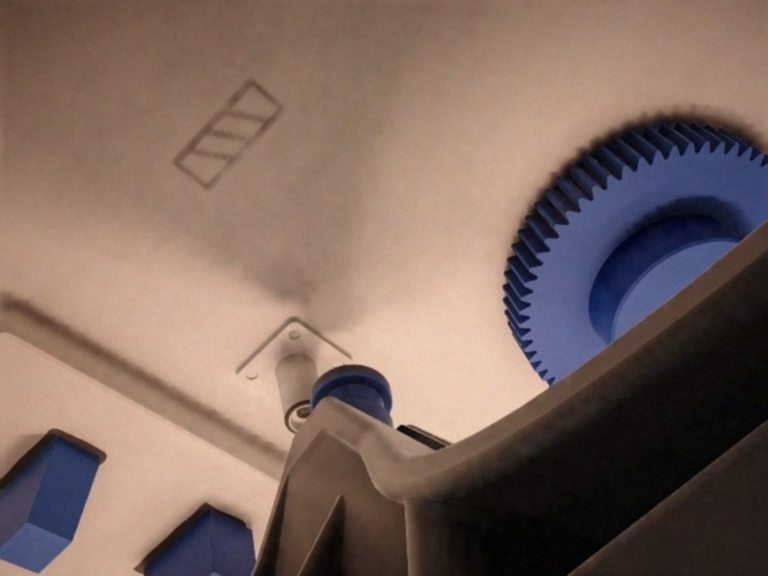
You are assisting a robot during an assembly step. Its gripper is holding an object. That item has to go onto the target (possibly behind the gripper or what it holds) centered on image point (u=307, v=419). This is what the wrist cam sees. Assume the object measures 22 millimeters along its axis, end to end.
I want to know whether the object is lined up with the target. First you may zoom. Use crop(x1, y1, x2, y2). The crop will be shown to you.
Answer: crop(230, 290, 420, 480)
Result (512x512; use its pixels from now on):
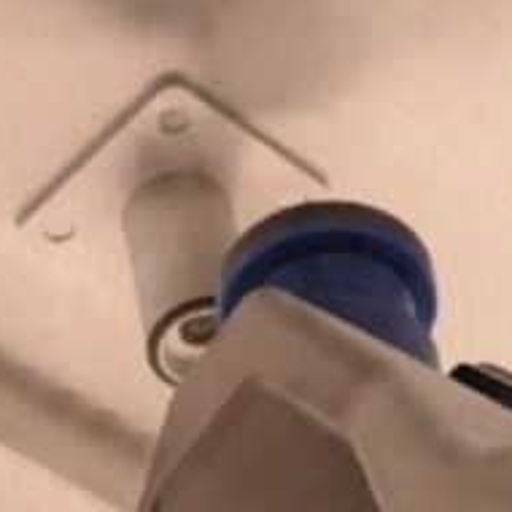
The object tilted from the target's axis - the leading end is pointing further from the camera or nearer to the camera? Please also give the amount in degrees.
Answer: Further, 1°
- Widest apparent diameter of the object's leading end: 219 px
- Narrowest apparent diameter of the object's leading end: 168 px
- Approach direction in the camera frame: [-0.23, -0.52, 0.82]
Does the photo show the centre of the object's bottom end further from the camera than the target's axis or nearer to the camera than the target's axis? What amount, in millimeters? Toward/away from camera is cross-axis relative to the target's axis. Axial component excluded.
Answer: Nearer, 5.3 mm
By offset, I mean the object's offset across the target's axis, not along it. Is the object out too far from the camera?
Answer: No
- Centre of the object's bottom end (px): [325, 282]
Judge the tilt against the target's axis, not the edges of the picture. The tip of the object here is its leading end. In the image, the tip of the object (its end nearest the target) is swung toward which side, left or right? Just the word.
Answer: right
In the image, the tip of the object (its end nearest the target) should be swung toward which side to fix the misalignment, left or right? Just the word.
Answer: left
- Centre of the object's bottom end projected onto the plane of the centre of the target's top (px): [317, 257]
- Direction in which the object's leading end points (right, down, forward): [-0.11, -0.53, 0.84]
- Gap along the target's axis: 2.8 mm
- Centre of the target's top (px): [208, 348]
